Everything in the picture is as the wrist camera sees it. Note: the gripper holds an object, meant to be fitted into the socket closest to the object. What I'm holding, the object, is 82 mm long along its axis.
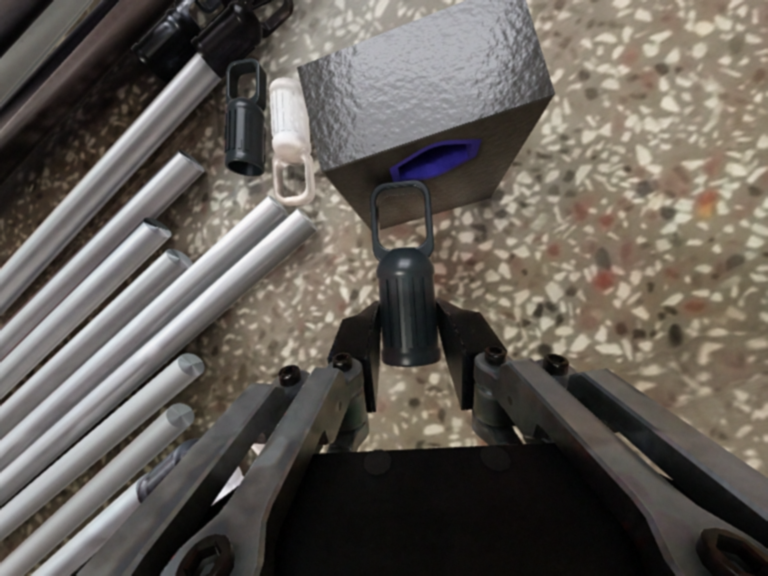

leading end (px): (399, 185)
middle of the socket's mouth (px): (434, 162)
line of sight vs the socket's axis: 65 degrees
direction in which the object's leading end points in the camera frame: [-0.07, -1.00, 0.04]
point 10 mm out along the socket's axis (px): (439, 183)
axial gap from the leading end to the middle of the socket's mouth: 2.5 mm
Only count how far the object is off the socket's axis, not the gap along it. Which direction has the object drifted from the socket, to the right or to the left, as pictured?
It has drifted to the left.
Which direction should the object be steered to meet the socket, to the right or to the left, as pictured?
It should be steered to the right.
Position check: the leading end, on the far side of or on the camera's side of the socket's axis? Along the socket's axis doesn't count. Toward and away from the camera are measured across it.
far side
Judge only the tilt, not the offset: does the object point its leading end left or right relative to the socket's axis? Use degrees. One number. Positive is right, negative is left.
10
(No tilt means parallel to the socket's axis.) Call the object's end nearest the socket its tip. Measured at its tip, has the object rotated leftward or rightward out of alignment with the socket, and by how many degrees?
Rightward, 10°
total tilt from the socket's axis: 10 degrees
